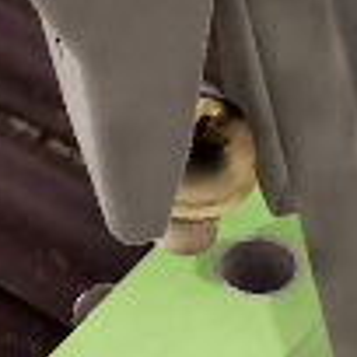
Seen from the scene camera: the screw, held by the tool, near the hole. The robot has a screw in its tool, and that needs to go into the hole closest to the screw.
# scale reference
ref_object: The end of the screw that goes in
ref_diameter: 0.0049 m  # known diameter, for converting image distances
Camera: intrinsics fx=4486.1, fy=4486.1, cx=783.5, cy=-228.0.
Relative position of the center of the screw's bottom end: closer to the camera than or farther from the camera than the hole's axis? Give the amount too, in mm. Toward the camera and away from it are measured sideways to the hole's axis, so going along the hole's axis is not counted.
0.5 mm farther
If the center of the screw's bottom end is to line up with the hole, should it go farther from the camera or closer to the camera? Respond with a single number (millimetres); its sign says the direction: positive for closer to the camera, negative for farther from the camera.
0.5
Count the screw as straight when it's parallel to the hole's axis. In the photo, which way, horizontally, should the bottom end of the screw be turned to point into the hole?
Right
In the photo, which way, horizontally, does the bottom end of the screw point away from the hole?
Left
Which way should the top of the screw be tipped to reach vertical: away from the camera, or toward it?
away
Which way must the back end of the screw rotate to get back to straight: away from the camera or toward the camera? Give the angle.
Away from the camera, 9°
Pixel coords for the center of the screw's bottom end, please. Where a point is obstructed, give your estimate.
[183, 233]
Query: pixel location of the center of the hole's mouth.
[258, 266]
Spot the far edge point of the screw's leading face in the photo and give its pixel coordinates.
[185, 205]
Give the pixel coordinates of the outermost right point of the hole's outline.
[296, 267]
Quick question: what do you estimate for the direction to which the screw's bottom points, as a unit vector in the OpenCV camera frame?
[-0.16, 0.66, 0.74]
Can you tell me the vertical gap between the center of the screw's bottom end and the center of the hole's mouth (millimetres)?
2.9
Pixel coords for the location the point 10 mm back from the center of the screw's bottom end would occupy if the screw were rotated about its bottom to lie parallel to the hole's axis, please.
[186, 137]
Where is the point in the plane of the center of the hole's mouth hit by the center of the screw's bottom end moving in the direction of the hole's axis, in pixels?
[183, 260]
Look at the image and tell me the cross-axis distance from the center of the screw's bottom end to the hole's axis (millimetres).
5.6
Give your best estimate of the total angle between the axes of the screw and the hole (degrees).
10
